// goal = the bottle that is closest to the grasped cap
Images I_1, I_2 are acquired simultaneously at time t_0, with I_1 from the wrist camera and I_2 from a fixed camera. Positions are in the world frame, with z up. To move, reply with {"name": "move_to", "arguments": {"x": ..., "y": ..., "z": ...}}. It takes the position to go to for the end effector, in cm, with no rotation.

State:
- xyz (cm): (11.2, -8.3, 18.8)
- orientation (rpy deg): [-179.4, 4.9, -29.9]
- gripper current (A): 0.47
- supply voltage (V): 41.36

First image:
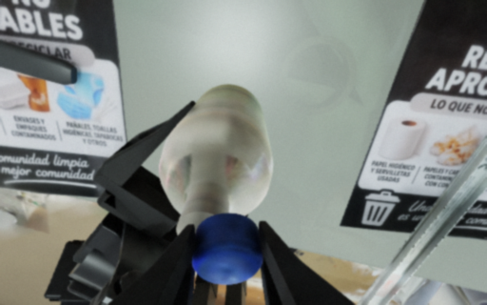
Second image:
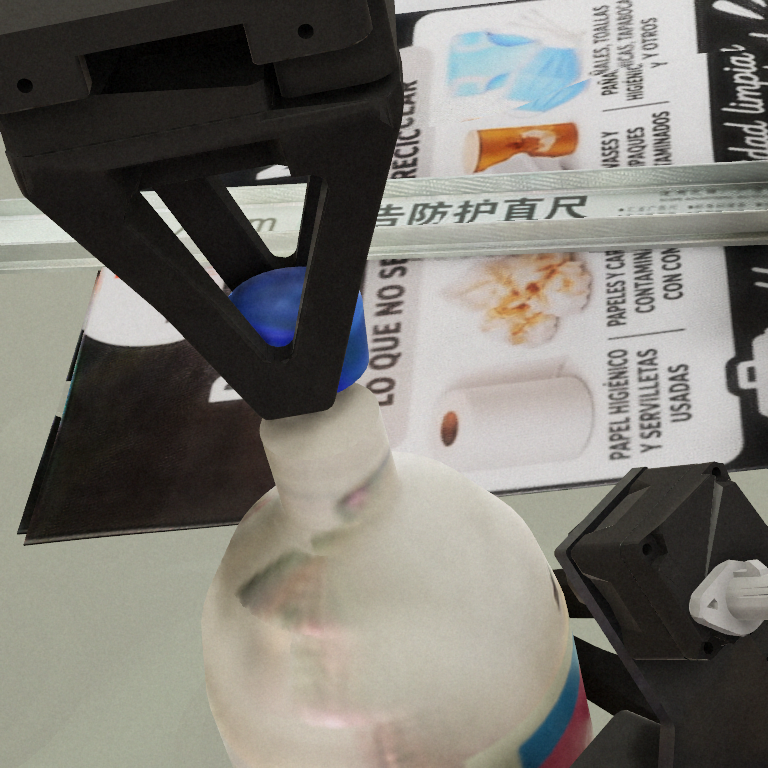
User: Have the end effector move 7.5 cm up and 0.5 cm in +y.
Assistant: {"name": "move_to", "arguments": {"x": 11.2, "y": -7.8, "z": 26.3}}
